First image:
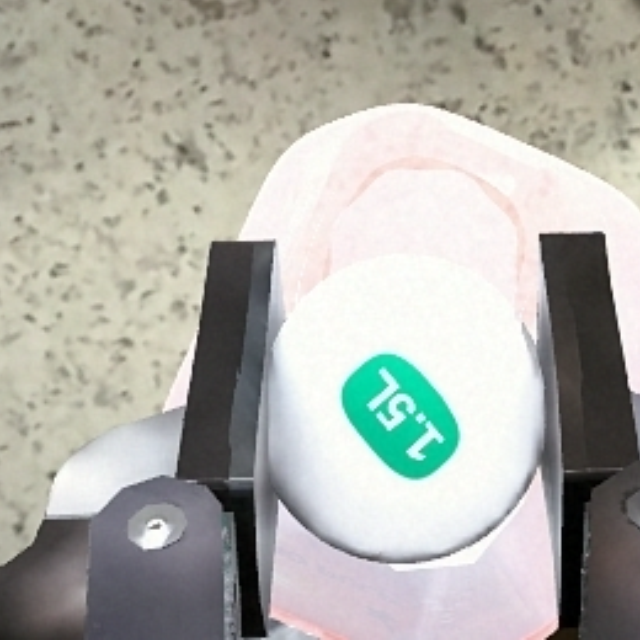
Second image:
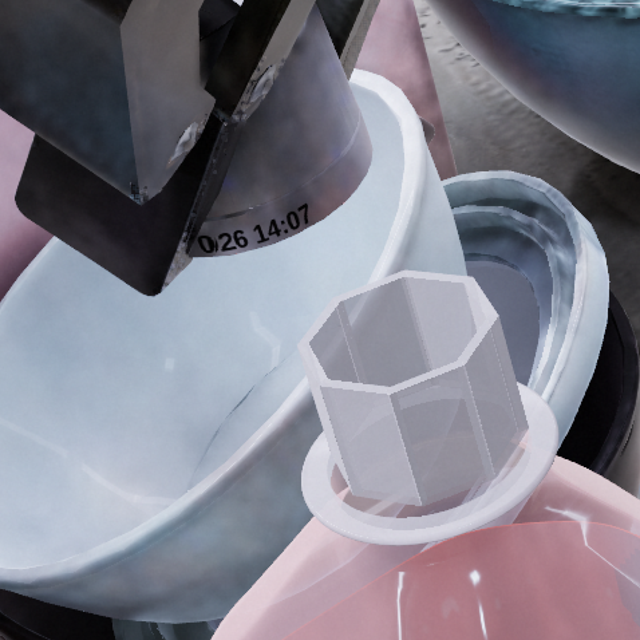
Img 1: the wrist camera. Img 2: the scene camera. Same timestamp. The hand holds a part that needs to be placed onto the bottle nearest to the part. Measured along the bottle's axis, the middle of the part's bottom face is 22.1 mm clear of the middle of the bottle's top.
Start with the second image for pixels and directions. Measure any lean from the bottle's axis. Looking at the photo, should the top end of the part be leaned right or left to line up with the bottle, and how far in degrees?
Right, 2°
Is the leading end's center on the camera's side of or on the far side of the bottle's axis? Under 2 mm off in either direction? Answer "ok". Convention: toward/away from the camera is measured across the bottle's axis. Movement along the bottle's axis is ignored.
Far side
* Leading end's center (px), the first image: (405, 391)
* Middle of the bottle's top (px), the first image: (427, 472)
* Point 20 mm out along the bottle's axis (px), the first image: (428, 511)
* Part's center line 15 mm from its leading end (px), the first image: (403, 410)
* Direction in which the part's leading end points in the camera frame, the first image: [-0.04, 0.08, 1.00]
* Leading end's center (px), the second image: (249, 183)
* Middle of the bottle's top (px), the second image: (396, 330)
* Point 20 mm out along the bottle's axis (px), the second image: (359, 199)
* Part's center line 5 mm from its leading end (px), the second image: (238, 150)
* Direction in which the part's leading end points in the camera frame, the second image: [0.25, 0.82, 0.52]
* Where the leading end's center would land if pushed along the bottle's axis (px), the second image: (293, 325)
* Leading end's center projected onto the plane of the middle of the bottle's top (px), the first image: (407, 362)
